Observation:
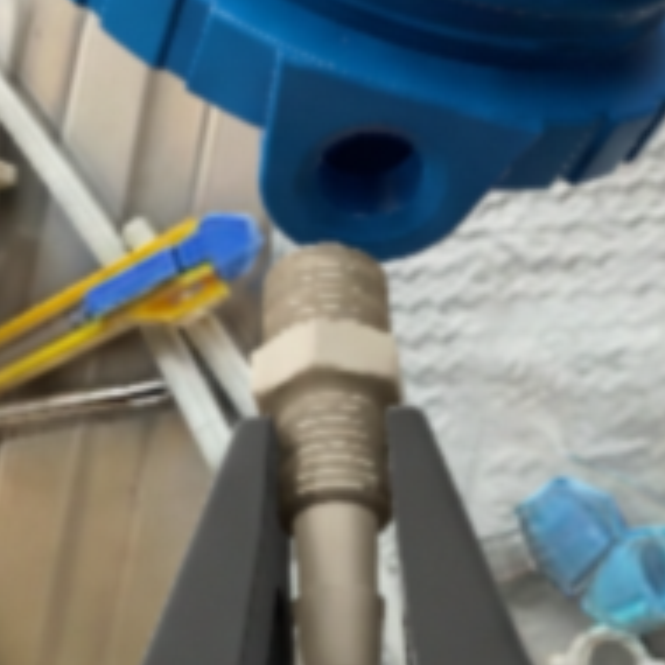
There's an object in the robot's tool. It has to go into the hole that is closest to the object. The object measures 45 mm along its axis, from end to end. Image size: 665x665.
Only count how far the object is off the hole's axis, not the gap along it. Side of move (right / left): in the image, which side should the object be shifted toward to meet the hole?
Right
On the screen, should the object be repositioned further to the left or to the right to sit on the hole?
It should be repositioned further to the right.
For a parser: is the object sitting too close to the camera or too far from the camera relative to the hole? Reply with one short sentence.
It is too close to the camera.
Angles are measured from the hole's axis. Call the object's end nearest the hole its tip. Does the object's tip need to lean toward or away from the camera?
It needs to lean away from the camera.
